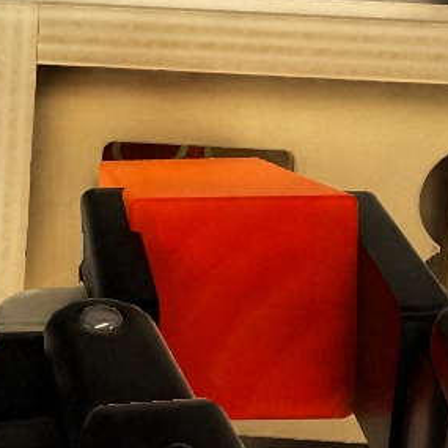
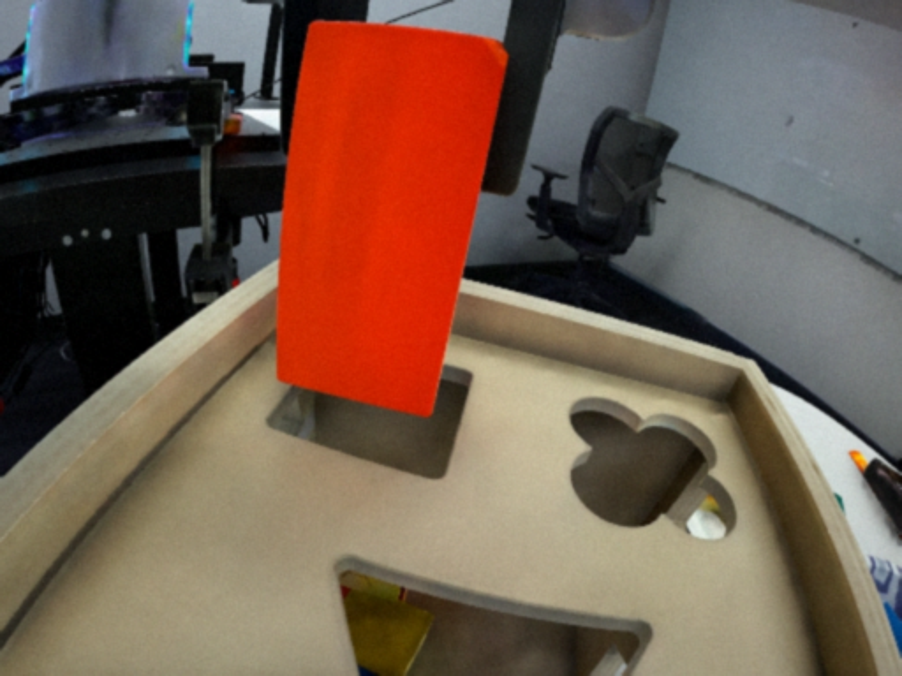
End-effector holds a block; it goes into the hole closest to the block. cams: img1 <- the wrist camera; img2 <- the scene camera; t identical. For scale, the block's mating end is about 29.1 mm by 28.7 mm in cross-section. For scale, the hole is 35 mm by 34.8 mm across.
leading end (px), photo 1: (181, 240)
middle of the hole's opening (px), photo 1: (191, 240)
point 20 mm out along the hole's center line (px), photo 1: (209, 268)
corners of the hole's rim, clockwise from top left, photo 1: (103, 140), (295, 150), (278, 337), (90, 328)
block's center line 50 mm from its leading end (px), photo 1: (230, 293)
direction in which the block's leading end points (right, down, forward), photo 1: [0.01, -0.08, 1.00]
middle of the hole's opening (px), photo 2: (379, 396)
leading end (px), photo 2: (370, 363)
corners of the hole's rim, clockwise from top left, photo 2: (336, 335), (474, 372), (443, 482), (262, 423)
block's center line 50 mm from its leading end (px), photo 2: (409, 102)
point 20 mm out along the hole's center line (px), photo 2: (389, 310)
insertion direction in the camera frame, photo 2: [-0.18, 0.84, 0.51]
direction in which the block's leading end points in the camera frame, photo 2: [-0.18, 0.88, 0.43]
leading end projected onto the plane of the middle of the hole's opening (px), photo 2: (367, 388)
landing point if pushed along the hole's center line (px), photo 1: (176, 232)
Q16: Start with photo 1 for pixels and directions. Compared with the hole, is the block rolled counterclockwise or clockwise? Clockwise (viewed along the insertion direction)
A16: counterclockwise
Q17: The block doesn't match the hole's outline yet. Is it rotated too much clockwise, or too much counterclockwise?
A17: It's rotated too much counterclockwise.
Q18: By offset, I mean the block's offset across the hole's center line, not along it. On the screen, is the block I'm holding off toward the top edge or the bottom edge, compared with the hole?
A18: top
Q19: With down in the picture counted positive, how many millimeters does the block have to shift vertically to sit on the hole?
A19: 1.6 mm
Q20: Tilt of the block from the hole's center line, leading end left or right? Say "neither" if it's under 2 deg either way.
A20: neither
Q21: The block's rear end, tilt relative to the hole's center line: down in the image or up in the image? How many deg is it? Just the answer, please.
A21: up, 5 deg
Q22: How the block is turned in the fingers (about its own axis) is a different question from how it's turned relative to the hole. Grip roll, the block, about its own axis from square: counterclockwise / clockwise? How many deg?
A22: counterclockwise, 2 deg
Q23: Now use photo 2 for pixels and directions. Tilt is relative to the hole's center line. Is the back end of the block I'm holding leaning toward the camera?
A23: No.
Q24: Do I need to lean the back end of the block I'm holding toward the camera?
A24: Yes.
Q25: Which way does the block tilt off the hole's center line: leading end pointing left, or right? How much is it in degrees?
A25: left, 1 deg
